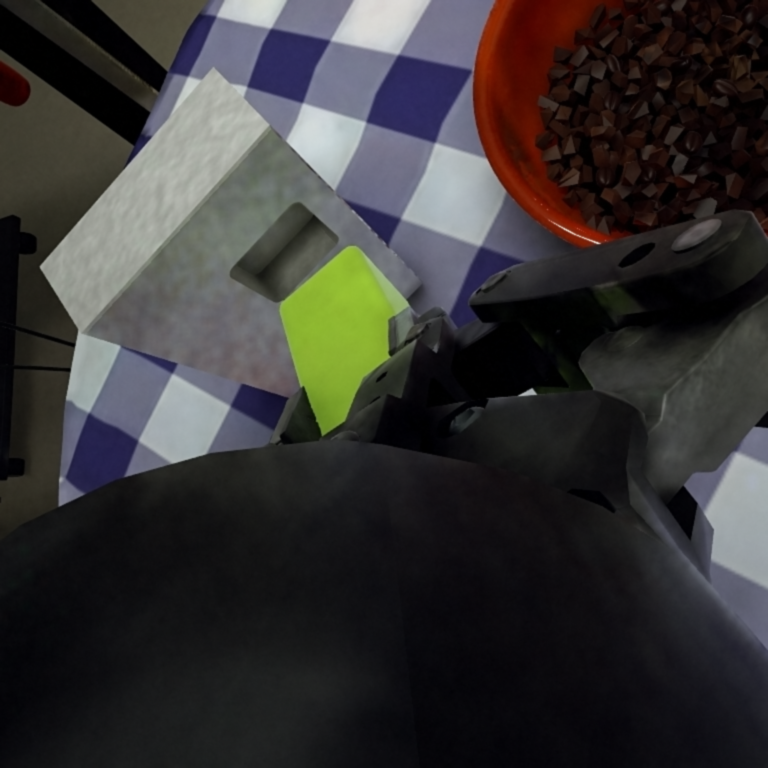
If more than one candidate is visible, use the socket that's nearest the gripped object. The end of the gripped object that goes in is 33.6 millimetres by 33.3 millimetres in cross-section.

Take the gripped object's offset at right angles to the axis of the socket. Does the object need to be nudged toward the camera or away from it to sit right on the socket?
Toward it
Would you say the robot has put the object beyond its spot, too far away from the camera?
Yes
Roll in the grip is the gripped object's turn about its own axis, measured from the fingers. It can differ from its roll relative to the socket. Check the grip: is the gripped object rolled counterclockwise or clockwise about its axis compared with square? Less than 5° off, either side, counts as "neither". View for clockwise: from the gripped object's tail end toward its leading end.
neither
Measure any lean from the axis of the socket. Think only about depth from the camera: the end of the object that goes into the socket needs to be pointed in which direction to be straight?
Toward the camera
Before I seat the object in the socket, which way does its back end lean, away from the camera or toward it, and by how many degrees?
Toward the camera, by 28 degrees.
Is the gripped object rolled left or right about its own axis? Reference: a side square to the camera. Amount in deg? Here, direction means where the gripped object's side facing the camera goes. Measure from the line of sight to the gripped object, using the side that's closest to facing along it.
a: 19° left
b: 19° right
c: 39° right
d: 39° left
a
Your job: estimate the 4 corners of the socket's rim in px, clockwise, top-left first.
(296, 198), (342, 239), (278, 304), (225, 275)
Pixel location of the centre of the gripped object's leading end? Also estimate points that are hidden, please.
(343, 303)
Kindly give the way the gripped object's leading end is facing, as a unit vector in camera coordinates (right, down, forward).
[-0.27, -0.60, 0.76]
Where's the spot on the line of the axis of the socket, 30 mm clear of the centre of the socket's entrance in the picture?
(335, 312)
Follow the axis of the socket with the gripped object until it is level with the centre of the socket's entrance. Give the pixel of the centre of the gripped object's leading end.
(297, 251)
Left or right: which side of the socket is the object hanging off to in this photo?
right
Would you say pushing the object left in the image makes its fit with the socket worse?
No
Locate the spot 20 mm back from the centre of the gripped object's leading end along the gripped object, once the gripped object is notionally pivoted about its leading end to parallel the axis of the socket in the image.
(379, 344)
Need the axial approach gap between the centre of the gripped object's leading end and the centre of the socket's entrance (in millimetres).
28.3
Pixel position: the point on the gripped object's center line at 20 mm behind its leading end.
(358, 335)
